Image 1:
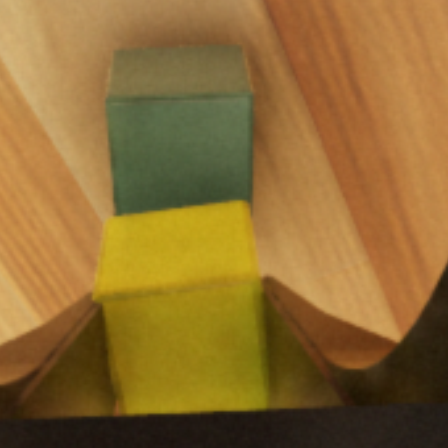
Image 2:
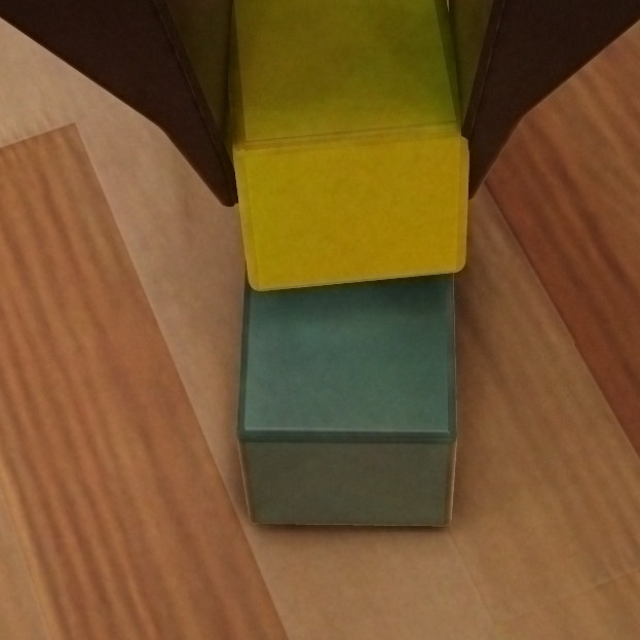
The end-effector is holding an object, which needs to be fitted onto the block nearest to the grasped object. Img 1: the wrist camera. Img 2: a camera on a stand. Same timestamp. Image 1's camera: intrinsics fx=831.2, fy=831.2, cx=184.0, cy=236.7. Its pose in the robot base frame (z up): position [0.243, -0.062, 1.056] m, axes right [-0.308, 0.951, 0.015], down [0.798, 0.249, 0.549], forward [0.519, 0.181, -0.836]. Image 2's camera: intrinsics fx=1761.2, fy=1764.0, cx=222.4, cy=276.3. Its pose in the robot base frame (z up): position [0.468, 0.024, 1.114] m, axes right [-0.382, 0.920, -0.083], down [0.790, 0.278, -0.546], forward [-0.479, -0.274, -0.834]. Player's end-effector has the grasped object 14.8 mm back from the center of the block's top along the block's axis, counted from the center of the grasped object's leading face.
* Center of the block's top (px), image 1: [183, 225]
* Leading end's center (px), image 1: [186, 270]
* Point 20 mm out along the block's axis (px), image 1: [185, 279]
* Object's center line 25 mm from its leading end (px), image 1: [187, 343]
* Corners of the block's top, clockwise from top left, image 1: [103, 98], [255, 93], [251, 330], [124, 334]
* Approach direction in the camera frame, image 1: [-0.02, -0.55, 0.84]
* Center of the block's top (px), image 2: [348, 250]
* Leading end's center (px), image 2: [347, 199]
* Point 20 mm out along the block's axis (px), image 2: [344, 167]
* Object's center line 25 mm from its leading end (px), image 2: [341, 72]
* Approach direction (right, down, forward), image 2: [0.08, 0.55, 0.83]
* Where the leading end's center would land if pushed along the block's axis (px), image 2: [349, 259]
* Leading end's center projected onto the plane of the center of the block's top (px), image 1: [185, 231]
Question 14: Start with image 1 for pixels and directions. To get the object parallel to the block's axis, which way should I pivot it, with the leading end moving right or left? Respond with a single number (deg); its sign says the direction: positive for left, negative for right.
0.4
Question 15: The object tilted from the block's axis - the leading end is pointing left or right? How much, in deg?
Right, 0.4°
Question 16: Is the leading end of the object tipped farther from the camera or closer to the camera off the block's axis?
Farther
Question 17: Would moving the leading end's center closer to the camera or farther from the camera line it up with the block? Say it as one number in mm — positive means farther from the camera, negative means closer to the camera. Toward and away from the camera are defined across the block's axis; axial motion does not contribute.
-1.6
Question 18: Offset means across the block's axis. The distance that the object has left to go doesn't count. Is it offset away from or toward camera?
Away
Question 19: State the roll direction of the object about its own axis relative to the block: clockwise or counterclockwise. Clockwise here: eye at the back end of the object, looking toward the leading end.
Counterclockwise
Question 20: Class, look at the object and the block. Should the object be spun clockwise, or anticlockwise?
clockwise
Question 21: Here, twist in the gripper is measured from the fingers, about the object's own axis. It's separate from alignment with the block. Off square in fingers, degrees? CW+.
-5.4°
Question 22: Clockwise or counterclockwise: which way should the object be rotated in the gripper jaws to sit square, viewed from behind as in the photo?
Clockwise
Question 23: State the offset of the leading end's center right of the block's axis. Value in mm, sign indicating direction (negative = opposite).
0.2
